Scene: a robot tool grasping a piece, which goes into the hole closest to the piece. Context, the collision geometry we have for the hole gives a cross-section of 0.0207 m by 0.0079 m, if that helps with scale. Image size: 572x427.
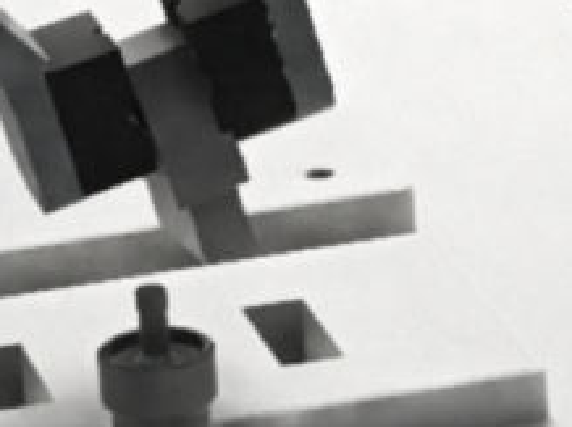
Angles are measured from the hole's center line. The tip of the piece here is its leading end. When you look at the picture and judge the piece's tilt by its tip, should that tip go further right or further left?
The tip should go further left.

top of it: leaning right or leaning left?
left

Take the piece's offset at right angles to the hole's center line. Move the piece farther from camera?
Yes

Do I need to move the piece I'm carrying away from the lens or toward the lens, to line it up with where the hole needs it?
I need to move it away from the lens.

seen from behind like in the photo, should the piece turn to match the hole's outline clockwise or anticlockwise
clockwise

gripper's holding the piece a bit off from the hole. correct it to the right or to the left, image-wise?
to the right

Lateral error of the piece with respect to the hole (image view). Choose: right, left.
Left

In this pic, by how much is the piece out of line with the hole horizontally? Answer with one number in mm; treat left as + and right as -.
+9.4 mm

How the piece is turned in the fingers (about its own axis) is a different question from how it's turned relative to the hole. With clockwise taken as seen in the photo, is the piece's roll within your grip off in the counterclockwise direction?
Yes
